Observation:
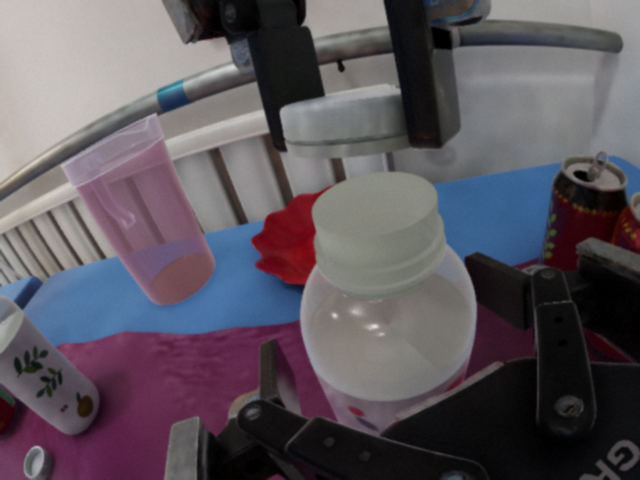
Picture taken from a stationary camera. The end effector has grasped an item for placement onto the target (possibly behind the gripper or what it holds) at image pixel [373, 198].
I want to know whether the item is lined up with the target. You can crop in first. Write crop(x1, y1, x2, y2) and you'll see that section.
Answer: crop(270, 50, 490, 270)
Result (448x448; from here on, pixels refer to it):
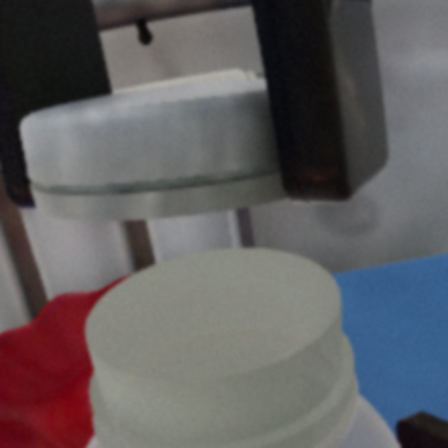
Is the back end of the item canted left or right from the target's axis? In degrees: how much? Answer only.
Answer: right, 4 degrees
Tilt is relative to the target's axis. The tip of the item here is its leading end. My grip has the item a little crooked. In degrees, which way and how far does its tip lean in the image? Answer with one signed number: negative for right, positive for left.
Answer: 4°
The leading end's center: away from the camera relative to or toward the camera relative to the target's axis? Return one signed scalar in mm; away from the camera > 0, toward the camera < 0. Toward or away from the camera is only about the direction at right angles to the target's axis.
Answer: 5.9
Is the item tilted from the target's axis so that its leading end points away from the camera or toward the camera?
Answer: toward
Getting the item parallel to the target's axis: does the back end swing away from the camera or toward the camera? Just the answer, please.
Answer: toward
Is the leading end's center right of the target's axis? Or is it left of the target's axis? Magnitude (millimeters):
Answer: left, 0.5 mm
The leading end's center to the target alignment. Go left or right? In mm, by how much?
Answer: right, 0.5 mm
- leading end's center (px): [182, 180]
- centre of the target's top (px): [210, 303]
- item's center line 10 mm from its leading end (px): [172, 106]
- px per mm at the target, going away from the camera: 3.5
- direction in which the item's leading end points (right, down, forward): [0.16, 0.87, 0.47]
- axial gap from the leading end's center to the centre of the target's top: 15.8 mm
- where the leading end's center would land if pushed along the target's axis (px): [203, 284]
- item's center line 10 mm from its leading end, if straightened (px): [167, 108]
